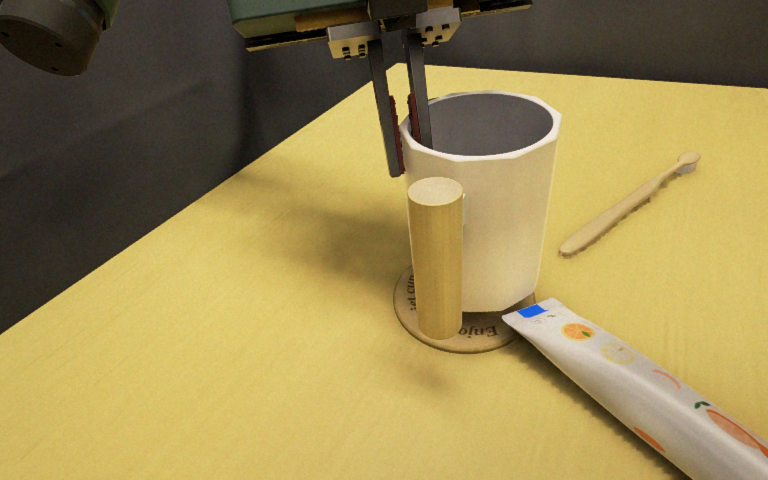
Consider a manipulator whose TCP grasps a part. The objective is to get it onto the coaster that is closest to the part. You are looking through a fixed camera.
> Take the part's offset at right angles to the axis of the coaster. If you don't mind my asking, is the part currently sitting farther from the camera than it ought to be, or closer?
farther
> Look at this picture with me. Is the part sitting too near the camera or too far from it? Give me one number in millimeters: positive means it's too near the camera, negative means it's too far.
-1.6 mm
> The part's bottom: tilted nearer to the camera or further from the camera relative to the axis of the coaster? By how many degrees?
1° further
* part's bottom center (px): (475, 266)
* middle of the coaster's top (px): (462, 292)
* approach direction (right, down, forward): [0.10, 0.78, 0.62]
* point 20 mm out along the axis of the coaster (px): (462, 272)
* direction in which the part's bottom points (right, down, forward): [0.12, 0.77, 0.63]
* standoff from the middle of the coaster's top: 24.5 mm
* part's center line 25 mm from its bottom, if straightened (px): (476, 237)
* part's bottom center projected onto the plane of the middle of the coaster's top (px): (474, 291)
